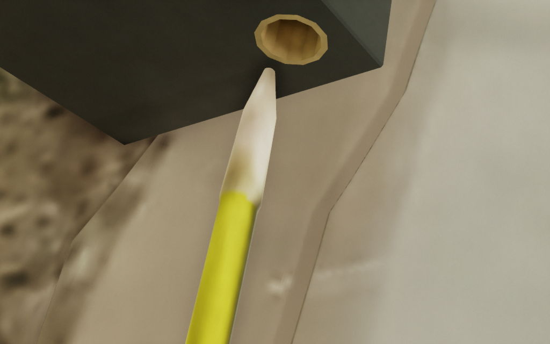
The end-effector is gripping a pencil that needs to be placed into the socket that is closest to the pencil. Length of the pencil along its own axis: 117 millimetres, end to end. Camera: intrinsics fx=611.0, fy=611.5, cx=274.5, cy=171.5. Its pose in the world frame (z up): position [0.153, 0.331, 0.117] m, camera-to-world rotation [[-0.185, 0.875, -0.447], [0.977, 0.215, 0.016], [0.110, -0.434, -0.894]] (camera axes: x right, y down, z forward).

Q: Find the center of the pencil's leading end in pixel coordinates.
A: x=269, y=71
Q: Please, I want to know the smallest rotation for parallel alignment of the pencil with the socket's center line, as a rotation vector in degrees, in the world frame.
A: [0, 0, 0]
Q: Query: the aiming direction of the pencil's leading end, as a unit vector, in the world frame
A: [-1.00, -0.01, 0.00]
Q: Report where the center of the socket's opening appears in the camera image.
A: x=291, y=40
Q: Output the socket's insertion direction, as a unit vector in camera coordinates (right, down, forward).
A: [0.18, -0.88, 0.45]
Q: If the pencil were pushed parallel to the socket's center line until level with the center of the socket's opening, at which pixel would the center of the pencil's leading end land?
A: x=270, y=67
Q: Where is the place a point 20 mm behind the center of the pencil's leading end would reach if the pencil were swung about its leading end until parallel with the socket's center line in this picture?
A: x=244, y=179
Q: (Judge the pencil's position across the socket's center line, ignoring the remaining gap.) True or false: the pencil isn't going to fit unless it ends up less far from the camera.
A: True
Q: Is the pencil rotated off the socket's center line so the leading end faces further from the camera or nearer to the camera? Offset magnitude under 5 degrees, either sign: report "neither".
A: neither
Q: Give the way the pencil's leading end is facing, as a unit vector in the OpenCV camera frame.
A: [0.18, -0.88, 0.44]
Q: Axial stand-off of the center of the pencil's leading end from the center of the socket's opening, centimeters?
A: 0.1 cm
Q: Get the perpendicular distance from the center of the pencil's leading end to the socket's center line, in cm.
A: 0.8
